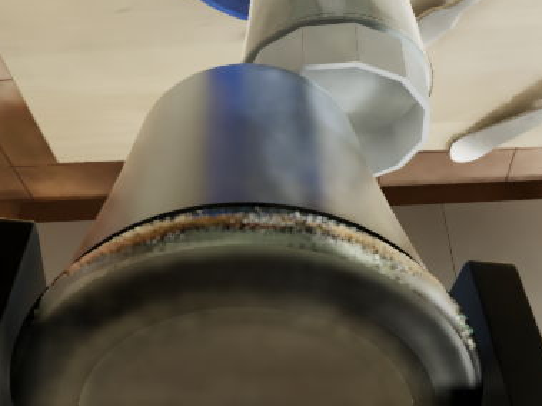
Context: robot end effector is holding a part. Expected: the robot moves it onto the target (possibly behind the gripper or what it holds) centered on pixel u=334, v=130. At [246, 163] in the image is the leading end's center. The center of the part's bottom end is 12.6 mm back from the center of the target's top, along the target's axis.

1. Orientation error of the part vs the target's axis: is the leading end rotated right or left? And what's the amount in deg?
left, 3 deg
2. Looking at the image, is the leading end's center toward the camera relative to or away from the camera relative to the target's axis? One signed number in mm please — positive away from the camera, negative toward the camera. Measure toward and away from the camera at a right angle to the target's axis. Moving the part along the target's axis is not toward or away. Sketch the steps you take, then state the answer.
Leading end at [246, 163], target at [334, 130]
Gap along the axis ≈ 12.6 mm
Pushed straight on, it lands at [248, 119]
Its miss has a component of 10.4 px toward the camera
Scale that way ≈ 2.83 px/mm
Offset = 10.4 / 2.83 = 3.7 mm
So: -3.7
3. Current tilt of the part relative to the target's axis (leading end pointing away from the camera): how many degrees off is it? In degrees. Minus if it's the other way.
19
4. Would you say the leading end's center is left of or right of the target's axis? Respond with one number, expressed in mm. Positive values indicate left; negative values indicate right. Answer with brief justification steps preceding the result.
Leading end at [246, 163], target at [334, 130]
Gap along the axis ≈ 12.6 mm
Pushed straight on, it lands at [248, 119]
Its miss has a component of 85.8 px left
Scale that way ≈ 4.36 px/mm
Offset = 85.8 / 4.36 = 19.7 mm
So: 19.7
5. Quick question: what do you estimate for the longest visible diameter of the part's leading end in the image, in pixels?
222 px
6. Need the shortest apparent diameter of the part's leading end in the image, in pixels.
185 px
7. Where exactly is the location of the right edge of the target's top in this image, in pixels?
[431, 130]
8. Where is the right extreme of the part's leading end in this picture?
[357, 160]
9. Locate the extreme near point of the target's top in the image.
[340, 60]
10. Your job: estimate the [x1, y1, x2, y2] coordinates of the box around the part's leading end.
[136, 62, 357, 248]
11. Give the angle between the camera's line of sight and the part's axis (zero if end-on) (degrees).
34 deg
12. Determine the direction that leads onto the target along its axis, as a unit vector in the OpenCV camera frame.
[0.05, -0.76, 0.64]
